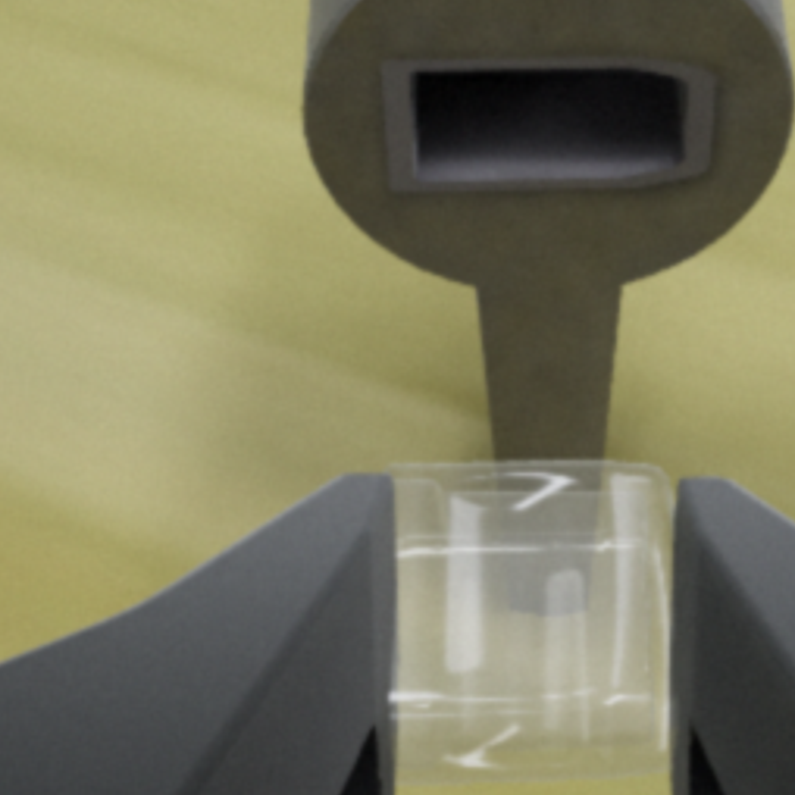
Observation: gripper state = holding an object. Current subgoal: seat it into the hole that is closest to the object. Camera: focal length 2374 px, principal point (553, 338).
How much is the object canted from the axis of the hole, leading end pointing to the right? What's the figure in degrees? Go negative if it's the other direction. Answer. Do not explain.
+1

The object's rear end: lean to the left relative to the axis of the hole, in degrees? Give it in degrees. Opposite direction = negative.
+1

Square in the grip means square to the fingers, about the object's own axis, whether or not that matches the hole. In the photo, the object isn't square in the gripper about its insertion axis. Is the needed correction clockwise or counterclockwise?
Clockwise

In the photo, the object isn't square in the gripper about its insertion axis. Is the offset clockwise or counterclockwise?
Counterclockwise

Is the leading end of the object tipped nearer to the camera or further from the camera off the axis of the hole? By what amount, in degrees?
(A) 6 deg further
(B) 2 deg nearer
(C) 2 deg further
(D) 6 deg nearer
D

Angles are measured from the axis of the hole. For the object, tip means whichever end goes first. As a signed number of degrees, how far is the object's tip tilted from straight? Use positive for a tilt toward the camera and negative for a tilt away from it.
+6°

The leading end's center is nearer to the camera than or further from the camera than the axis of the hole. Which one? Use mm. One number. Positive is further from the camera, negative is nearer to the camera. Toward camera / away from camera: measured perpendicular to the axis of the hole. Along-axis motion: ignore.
-0.7

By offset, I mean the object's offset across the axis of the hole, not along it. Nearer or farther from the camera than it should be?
nearer

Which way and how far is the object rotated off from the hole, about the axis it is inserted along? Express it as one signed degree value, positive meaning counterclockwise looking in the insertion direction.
+2°

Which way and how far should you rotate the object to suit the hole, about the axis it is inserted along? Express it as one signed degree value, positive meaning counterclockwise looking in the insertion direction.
-2°
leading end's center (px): (528, 489)
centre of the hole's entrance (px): (549, 125)
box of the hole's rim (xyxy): [409, 68, 688, 181]
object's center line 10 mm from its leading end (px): (529, 645)
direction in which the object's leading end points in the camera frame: [-0.01, -0.79, 0.61]
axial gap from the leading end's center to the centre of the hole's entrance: 31.2 mm
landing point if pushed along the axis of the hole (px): (519, 118)
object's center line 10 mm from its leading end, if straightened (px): (532, 634)
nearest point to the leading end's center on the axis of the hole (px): (563, 495)
